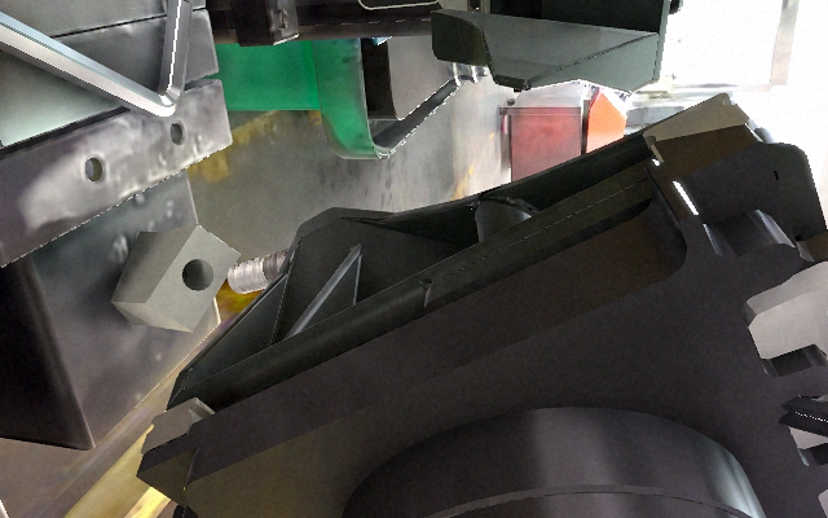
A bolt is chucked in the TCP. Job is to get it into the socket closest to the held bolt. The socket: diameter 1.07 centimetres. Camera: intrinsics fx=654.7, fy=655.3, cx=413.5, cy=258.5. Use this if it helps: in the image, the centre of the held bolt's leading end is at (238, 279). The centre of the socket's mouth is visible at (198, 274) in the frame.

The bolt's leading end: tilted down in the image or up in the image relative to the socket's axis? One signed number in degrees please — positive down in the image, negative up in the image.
8.6

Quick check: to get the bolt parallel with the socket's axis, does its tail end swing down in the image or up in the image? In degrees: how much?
down, 8.6°

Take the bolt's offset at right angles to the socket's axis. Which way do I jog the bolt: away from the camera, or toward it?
toward

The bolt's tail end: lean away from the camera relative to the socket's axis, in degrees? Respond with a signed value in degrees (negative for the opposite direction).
15.3

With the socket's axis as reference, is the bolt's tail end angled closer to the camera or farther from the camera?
farther

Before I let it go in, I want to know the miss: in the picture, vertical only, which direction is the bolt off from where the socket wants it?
Down

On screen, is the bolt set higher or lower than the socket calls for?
lower
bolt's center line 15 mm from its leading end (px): (269, 270)
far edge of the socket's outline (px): (213, 274)
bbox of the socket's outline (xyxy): [182, 259, 213, 290]
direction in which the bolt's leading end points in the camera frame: [-0.79, 0.19, 0.58]
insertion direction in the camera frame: [-0.62, 0.03, 0.79]
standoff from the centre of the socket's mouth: 21 mm
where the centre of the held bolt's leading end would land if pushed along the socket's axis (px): (213, 279)
